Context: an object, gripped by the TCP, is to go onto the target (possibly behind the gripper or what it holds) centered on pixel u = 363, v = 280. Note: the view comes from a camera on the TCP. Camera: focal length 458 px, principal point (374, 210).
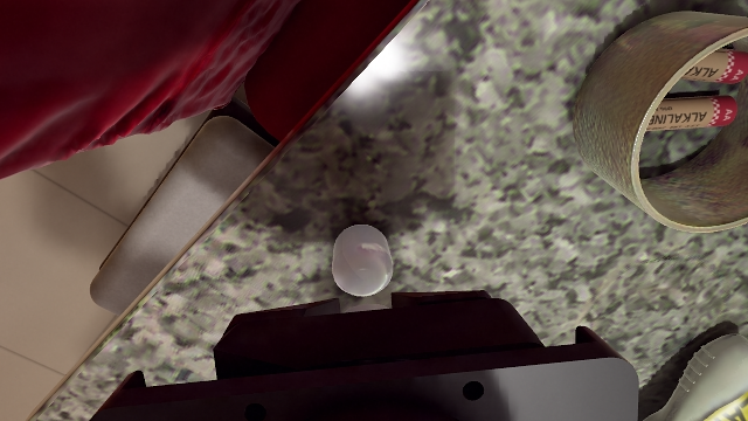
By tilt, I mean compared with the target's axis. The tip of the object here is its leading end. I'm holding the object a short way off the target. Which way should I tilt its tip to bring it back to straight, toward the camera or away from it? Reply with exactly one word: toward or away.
away
